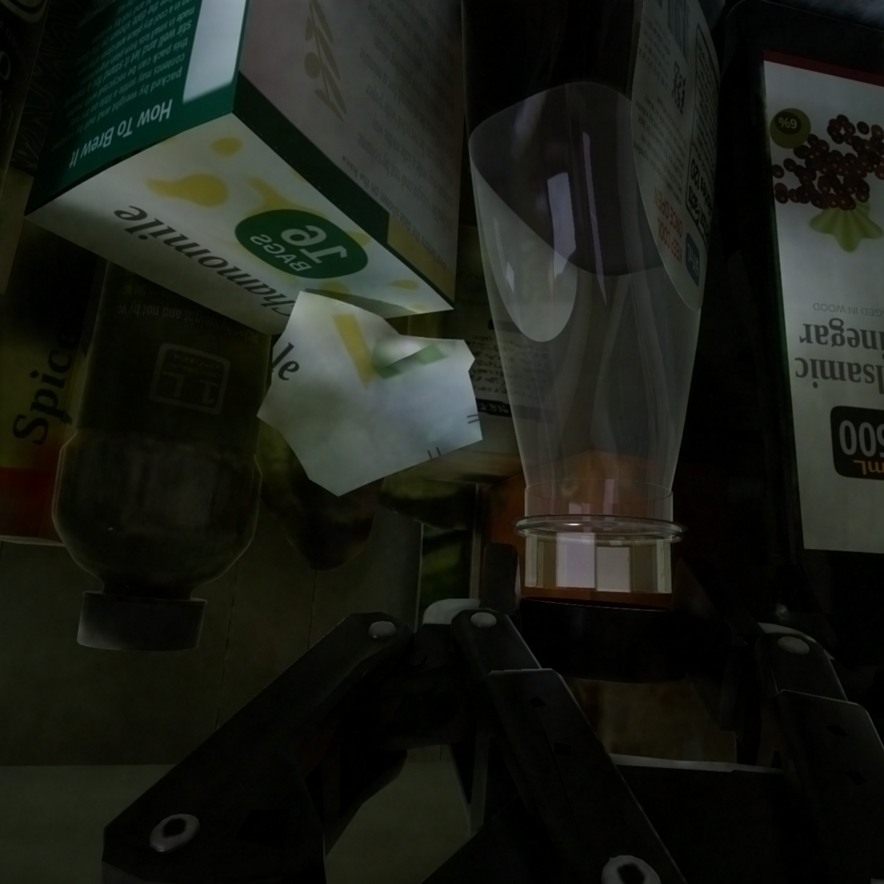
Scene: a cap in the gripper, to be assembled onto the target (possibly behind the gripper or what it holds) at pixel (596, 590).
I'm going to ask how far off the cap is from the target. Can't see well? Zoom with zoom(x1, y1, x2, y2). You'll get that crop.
zoom(470, 420, 770, 720)
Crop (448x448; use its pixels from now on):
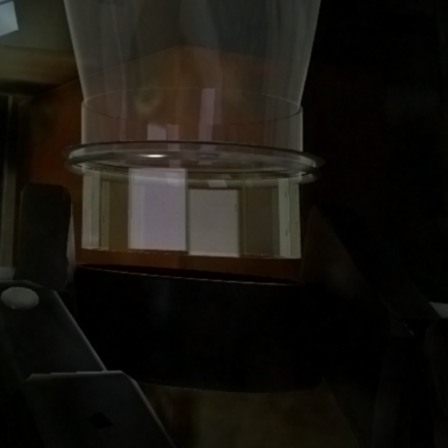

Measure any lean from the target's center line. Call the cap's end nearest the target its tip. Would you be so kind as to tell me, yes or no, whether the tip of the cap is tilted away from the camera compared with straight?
No

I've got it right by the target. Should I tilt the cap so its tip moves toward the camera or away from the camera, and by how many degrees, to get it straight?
Tip away from the camera, 3°

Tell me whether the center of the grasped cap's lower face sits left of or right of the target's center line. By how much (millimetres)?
Right, 0.3 mm

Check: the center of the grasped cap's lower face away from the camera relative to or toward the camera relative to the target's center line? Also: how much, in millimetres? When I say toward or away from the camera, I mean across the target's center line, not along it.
Can't tell exactly from this view: probably between 3.0 mm toward and 24.0 mm away. A closer look or another angle would help.

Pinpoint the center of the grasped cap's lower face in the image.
(189, 271)

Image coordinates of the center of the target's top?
(188, 254)

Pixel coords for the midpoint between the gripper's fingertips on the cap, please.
(180, 247)

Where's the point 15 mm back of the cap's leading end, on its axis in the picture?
(188, 369)

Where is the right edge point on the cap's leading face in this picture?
(316, 280)

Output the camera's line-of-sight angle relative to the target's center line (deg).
89 degrees

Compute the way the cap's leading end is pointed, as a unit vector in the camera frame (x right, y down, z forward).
[0.06, -0.98, 0.18]

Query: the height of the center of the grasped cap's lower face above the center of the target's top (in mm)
2.6 mm

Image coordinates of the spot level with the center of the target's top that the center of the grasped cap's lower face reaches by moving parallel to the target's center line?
(189, 255)

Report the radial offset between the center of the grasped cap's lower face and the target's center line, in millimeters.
3.3 mm
